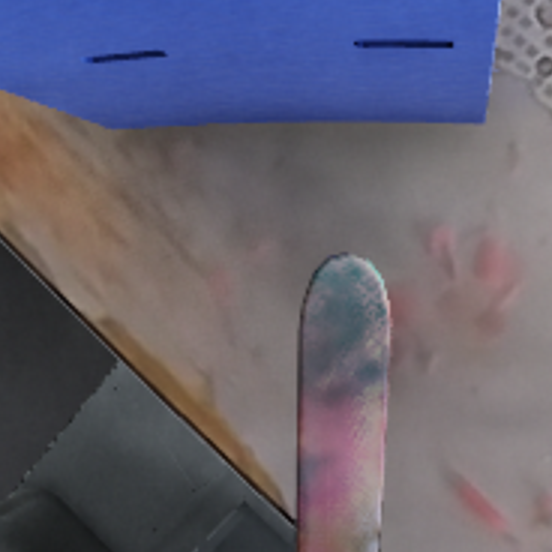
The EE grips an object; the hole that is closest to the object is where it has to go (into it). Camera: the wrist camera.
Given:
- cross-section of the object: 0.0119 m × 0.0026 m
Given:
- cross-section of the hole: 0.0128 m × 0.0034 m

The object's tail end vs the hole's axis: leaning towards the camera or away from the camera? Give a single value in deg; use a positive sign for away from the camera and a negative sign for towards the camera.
-2

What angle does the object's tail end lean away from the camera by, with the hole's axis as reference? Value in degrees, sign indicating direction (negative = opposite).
-2
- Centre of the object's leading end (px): (347, 252)
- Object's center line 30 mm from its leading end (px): (339, 481)
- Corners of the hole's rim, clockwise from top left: (352, 40), (453, 40), (454, 48), (356, 47)
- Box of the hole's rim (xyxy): [352, 40, 454, 48]
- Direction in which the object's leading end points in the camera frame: [0.03, -0.99, -0.14]
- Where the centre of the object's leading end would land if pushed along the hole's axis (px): (351, 45)
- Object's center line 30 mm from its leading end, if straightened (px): (339, 479)
